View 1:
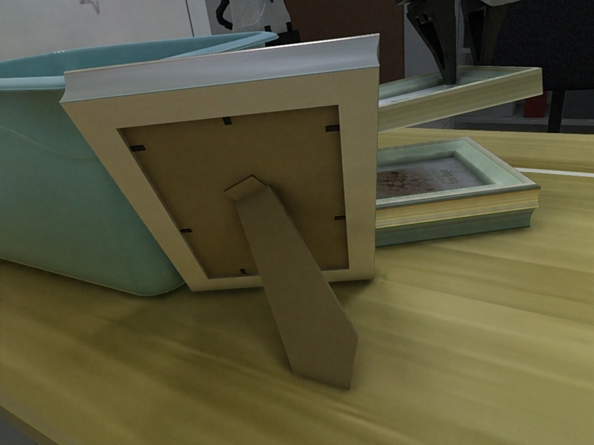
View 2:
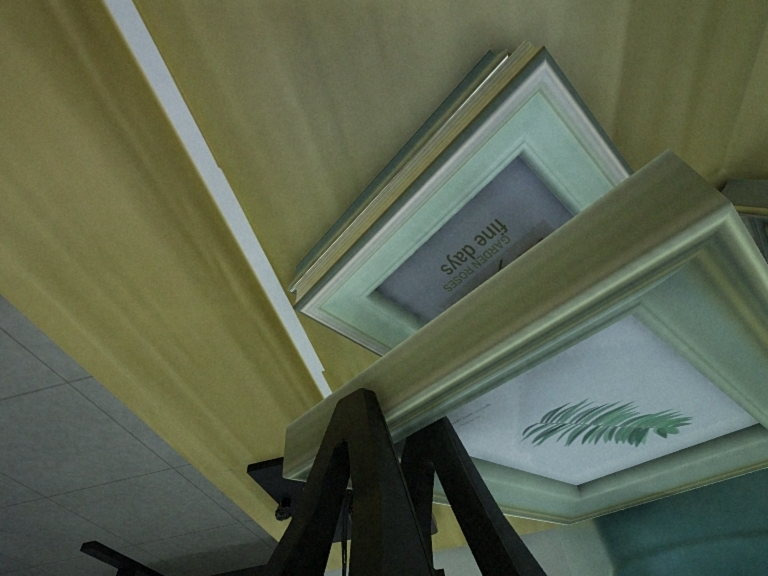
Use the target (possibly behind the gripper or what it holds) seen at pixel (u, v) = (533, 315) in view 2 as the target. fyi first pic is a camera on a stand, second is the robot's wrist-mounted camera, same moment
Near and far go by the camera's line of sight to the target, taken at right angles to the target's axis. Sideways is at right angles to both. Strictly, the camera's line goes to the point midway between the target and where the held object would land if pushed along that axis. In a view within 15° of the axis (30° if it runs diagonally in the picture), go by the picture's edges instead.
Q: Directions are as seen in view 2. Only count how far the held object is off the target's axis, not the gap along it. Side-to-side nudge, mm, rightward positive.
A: 2.0 mm
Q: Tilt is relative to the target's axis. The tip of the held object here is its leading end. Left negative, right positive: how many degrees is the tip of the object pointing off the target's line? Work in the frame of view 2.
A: 5°
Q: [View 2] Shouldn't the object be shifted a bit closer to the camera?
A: Yes
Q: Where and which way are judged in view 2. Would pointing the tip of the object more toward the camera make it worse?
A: Yes
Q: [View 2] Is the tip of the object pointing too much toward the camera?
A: Yes
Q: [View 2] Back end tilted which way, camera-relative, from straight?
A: Away from the camera.
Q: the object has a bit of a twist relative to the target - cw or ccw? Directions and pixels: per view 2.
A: ccw
